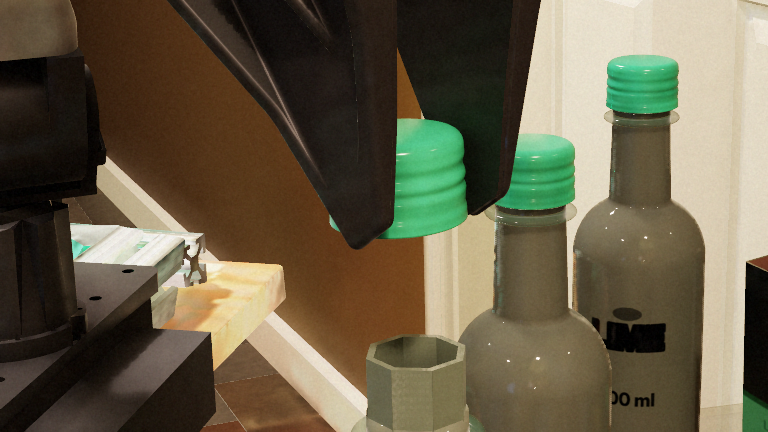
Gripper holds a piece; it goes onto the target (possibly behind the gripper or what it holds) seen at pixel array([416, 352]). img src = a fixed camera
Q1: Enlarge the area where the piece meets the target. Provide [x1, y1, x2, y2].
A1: [200, 92, 540, 432]
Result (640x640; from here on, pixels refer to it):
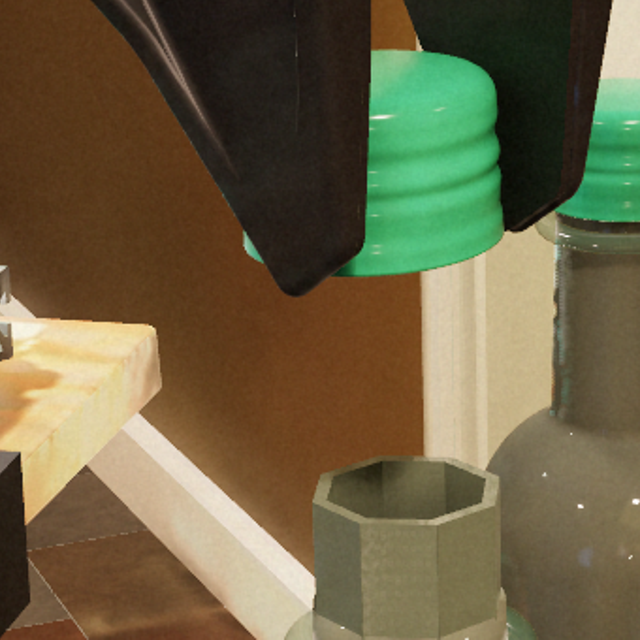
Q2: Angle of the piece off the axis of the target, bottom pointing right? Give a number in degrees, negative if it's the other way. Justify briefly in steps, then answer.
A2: Bottom at (374, 239)
10 mm back along its center line: (368, 141)
If it were straight, that would be at (371, 141)
The difference has a component of 2.9 px left
At about 10.26 px/mm, that's 2.9 / 10.26 = 0.3 mm
Its tail end leans asin(0.3 / 10) = 2° that way, so its bottom points right
Final answer: 2
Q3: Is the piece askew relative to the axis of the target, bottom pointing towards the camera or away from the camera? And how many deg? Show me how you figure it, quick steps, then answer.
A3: If it were straight, the piece would be seen about 73° from end-on
It's seen about 73° from end-on
Its tail end leans 73 - 73 = 0°
Final answer: 0 degrees
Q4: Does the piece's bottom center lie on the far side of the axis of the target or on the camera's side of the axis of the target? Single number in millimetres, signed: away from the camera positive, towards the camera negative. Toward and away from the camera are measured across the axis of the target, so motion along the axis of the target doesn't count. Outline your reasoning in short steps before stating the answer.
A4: Bottom at (374, 239), target at (406, 489)
Gap along the axis ≈ 29.8 mm
Pushed straight on, it lands at (381, 520)
Its miss has a component of 30.0 px towards the camera
Scale that way ≈ 3.69 px/mm
Offset = 30.0 / 3.69 = 8.1 mm
Final answer: -8.1
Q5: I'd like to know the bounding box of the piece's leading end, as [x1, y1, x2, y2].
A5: [245, 203, 504, 278]
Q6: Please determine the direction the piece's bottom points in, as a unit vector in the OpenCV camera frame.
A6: [0.05, 0.96, 0.28]
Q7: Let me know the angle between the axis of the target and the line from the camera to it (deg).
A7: 68 degrees
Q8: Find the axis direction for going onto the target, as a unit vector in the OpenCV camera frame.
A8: [0.03, 0.96, 0.29]
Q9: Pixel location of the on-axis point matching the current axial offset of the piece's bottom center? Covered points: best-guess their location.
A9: (400, 215)
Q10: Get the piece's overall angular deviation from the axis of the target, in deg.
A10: 2 degrees
